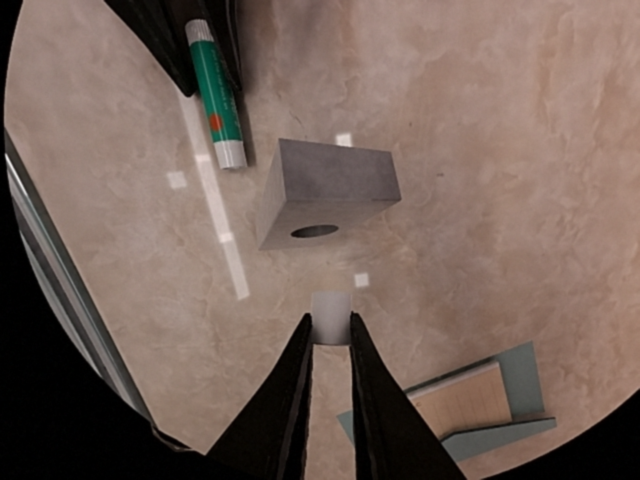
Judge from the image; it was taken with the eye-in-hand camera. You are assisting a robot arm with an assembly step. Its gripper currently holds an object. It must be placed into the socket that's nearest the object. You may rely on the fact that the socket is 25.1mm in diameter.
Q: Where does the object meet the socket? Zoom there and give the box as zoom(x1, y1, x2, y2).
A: zoom(170, 190, 390, 410)
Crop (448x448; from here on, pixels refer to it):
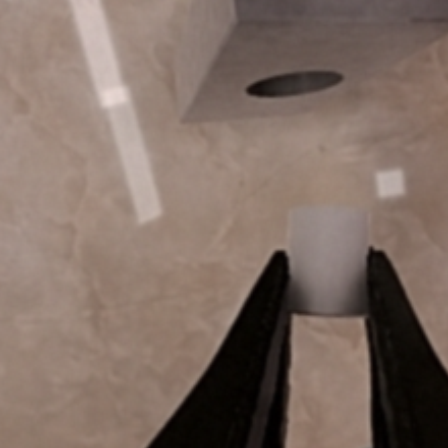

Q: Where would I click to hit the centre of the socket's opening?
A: [294, 85]

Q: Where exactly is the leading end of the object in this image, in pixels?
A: [329, 213]

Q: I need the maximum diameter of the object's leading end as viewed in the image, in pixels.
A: 81

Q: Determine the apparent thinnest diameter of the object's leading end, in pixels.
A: 14

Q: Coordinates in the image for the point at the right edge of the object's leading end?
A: [370, 214]

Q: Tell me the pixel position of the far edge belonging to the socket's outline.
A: [297, 95]

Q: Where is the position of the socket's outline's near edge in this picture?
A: [292, 72]

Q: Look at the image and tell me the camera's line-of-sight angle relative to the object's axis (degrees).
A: 80

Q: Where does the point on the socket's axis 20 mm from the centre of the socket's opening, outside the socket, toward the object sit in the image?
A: [305, 163]

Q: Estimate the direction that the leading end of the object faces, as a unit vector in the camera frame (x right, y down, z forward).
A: [0.05, -0.91, 0.40]

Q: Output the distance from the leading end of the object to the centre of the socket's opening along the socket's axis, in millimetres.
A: 32.5

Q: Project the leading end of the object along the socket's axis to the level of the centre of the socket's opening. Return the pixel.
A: [310, 82]

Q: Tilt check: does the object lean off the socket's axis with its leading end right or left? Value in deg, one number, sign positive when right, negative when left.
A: 11

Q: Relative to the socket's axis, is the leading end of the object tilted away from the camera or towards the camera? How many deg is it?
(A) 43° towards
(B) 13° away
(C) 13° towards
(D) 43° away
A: B

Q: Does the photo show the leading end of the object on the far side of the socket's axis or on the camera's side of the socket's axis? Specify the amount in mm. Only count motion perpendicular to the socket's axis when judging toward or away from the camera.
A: Unclear from this view: somewhere between 8.0 mm to the camera's side and 2.0 mm to the far side. A closer look or another angle would help.
